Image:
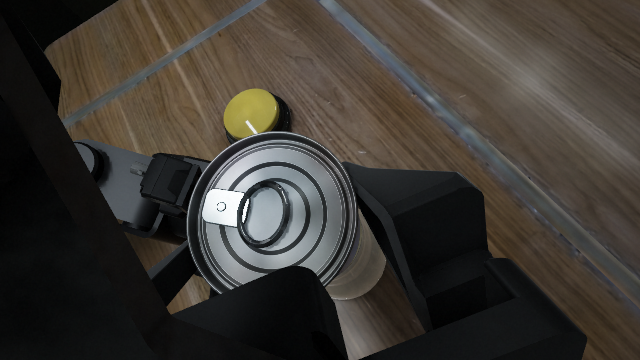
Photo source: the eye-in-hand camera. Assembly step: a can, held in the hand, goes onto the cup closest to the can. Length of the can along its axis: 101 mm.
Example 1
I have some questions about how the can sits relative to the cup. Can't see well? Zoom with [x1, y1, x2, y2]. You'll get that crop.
[230, 110, 420, 300]
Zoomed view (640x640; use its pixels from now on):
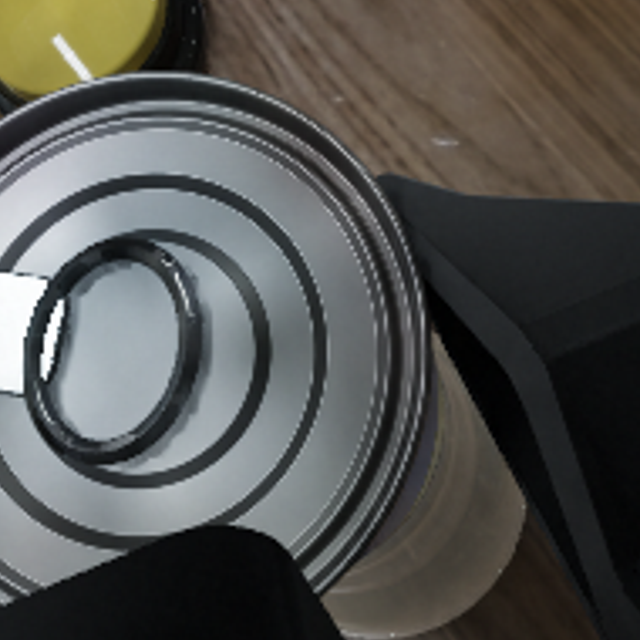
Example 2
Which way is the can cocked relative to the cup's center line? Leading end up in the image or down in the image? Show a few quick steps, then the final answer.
Leading end at [289, 412]
50 mm back along its center line: [235, 390]
If it were straight, that would be at [222, 359]
The difference has a component of 31.6 px down in the image
At about 6.17 px/mm, that's 31.6 / 6.17 = 5.1 mm
Its back end leans asin(5.1 / 50) = 6° that way, so its leading end points up in the image
=> Up
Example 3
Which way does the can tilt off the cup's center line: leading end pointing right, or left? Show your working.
Leading end at [289, 412]
50 mm back along its center line: [235, 390]
If it were straight, that would be at [222, 359]
The difference has a component of 13.6 px right
At about 6.02 px/mm, that's 13.6 / 6.02 = 2.3 mm
Its back end leans asin(2.3 / 50) = 3° that way, so its leading end points left
=> Left
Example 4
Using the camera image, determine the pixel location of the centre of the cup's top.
[306, 425]
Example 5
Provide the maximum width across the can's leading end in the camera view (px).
313 px
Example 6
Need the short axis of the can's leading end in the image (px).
302 px
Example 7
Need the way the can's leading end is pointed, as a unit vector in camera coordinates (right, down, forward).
[0.16, 0.24, 0.96]
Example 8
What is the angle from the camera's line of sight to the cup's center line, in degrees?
15°
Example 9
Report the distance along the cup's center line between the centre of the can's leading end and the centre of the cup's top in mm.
Hard to tell from nearly end-on: probably 0 to 10 mm. A look from the side would settle it.
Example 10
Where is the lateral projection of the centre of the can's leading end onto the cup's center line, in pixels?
[300, 419]
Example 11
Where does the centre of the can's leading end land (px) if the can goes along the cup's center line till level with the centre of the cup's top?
[296, 417]
